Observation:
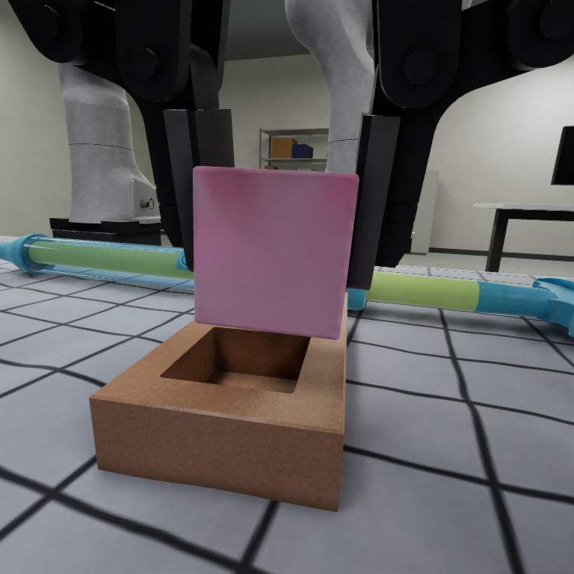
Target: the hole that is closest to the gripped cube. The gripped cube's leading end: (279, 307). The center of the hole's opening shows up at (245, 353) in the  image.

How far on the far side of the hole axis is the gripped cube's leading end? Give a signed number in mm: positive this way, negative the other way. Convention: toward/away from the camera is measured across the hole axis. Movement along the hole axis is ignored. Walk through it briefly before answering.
Lower end at (279, 307), hole at (245, 353)
Gap along the axis ≈ 17.1 mm
Pushed straight in, it lands at (277, 364)
Its miss has a component of 11.0 px towards the camera
Scale that way ≈ 1.55 px/mm
Offset = 11.0 / 1.55 = 7.1 mm
So: -7.1

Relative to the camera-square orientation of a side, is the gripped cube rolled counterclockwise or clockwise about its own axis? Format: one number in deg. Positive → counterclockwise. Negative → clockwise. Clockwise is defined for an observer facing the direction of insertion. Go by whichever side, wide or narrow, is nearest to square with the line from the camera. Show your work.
Across its lower end, its midline runs from (220, 300) to (341, 314)
Square to the camera, that would run from (217, 303) to (340, 310)
So it's rolled about 10° clockwise
So: -10

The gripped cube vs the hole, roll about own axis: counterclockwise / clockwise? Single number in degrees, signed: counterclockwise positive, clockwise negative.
+1

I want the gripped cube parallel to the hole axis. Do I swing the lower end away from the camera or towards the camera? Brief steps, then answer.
If it were straight, the gripped cube would be seen about 72° from end-on
It's seen about 70° from end-on
Its upper end leans 72 - 70 = 2° towards the camera, so its lower end points away from the camera
So: towards

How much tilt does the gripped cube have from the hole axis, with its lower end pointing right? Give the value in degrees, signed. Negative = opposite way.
-1

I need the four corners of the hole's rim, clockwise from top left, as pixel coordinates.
(158, 377), (214, 326), (311, 336), (294, 394)

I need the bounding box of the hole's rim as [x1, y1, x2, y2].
[158, 326, 311, 394]

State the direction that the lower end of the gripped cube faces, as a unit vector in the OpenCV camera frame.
[-0.06, 0.96, 0.28]

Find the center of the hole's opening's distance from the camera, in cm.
10.4 cm

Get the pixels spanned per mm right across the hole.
3.3

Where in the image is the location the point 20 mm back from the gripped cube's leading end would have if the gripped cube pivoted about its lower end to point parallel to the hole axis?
(281, 232)

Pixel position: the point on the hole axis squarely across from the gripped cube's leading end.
(246, 299)
